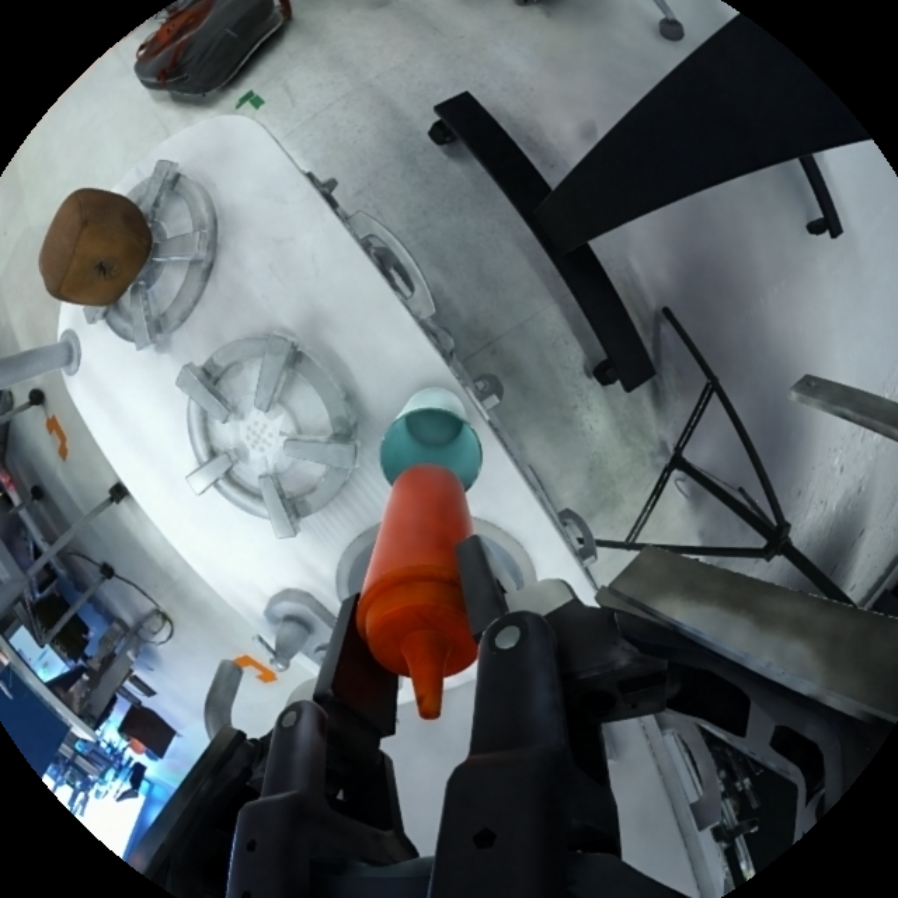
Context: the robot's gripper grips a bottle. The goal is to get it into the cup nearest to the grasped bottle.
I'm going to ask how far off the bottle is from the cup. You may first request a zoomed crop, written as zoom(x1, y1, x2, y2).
zoom(210, 340, 670, 800)
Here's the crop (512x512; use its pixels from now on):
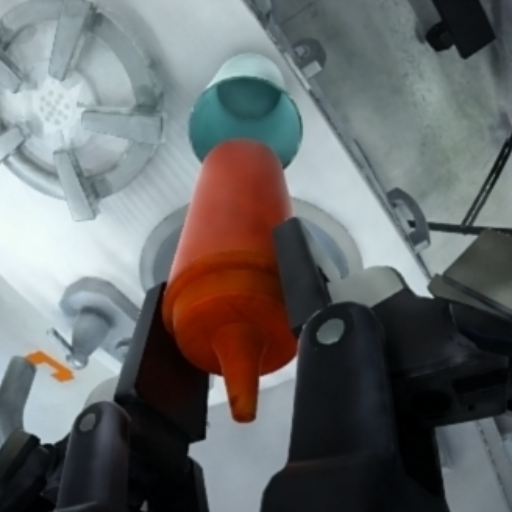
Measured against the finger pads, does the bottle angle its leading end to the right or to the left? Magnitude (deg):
right, 1°
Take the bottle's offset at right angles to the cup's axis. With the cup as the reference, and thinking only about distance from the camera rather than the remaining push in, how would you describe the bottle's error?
Further from the camera than the target
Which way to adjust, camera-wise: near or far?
Near.
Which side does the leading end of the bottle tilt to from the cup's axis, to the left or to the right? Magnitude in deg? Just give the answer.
left, 1°
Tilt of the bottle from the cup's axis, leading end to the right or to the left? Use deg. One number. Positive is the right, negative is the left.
-1
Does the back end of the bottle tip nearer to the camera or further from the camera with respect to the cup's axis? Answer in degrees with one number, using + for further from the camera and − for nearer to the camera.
-6
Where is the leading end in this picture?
(242, 177)
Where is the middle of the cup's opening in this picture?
(244, 132)
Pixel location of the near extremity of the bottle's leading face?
(245, 137)
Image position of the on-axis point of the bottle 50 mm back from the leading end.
(240, 241)
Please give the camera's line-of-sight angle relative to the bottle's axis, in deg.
22°
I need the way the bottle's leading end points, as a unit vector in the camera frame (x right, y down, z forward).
[-0.05, -0.25, 0.97]
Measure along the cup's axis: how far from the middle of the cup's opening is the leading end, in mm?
6.1 mm
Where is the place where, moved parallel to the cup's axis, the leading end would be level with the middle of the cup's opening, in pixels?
(242, 170)
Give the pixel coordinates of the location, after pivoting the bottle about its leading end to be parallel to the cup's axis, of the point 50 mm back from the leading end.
(235, 255)
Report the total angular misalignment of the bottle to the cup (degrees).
6°
